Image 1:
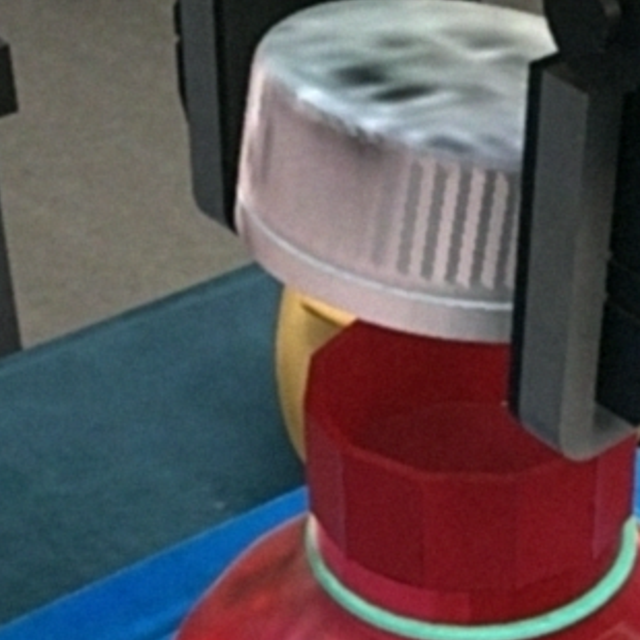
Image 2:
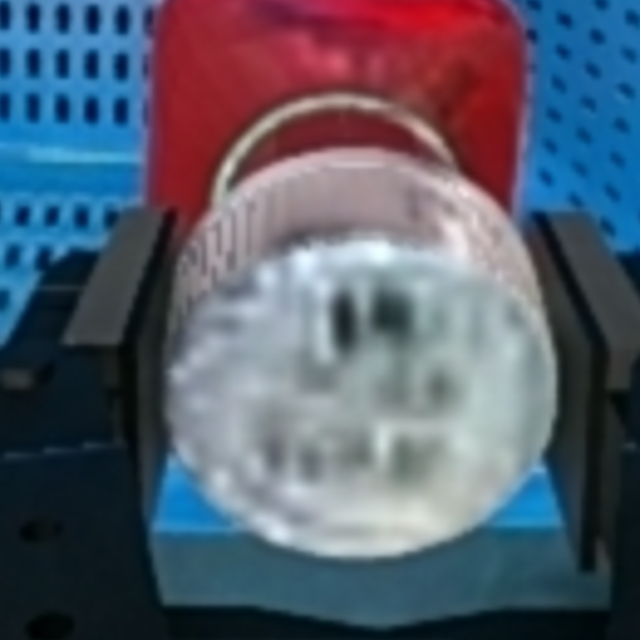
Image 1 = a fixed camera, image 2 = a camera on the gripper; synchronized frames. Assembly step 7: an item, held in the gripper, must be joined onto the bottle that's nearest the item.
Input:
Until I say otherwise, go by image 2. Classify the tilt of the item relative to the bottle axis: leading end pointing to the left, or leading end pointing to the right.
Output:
Right
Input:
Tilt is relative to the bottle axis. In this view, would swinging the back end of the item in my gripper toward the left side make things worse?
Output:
Yes
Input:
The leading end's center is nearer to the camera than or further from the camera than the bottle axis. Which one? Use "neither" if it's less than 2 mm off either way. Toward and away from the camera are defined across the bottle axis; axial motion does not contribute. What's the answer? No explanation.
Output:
Nearer
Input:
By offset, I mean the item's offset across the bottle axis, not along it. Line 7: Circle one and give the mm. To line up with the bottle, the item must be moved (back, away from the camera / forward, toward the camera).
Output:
Back, away from the camera, 4 mm
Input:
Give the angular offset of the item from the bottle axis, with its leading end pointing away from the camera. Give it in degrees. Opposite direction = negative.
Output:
-9
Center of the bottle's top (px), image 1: (472, 382)
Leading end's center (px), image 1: (450, 237)
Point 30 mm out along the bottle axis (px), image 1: (472, 113)
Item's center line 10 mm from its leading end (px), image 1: (464, 139)
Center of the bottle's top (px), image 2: (348, 274)
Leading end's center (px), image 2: (354, 312)
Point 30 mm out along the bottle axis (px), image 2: (367, 392)
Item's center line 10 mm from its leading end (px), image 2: (356, 367)
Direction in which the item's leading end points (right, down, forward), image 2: [0.00, -0.38, 0.93]
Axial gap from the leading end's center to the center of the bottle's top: 18 mm
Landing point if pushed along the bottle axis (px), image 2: (344, 248)
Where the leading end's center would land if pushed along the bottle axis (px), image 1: (451, 398)
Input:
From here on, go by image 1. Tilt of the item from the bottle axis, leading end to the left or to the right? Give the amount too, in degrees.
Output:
8° left
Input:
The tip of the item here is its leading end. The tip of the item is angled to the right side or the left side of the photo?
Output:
It is angled to the left side.
